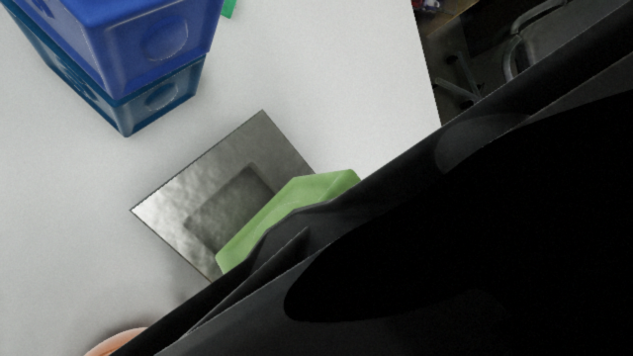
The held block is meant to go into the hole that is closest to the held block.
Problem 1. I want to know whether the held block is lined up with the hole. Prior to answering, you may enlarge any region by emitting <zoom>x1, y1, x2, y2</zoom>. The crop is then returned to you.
<zoom>70, 76, 350, 356</zoom>
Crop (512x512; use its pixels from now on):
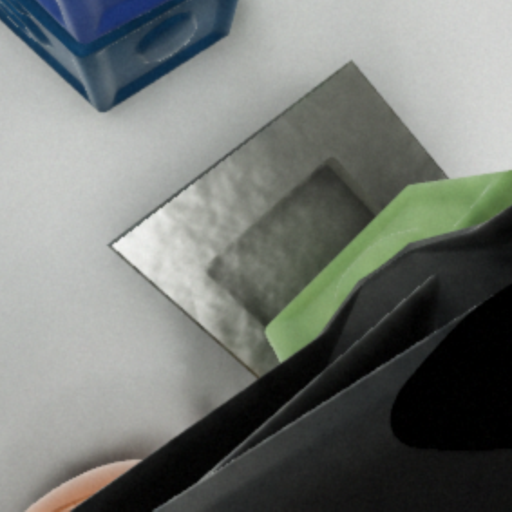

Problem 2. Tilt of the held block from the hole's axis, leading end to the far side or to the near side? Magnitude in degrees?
Far side, 3.1 degrees

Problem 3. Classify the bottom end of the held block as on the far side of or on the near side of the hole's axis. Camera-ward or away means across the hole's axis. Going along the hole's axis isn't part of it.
Far side

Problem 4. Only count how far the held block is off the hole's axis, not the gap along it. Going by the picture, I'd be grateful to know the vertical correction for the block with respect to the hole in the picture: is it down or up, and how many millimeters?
Up, 12.8 mm

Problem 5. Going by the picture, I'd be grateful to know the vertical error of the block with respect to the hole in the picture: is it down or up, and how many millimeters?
Down, 12.8 mm

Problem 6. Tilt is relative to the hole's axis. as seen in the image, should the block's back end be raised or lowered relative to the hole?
it should be raised.

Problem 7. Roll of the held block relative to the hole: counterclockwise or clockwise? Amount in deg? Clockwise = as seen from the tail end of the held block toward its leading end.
Counterclockwise, 0.9 degrees
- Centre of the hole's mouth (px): [330, 265]
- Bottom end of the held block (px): [406, 315]
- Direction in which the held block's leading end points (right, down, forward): [-0.46, 0.05, 0.88]
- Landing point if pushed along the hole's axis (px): [359, 306]
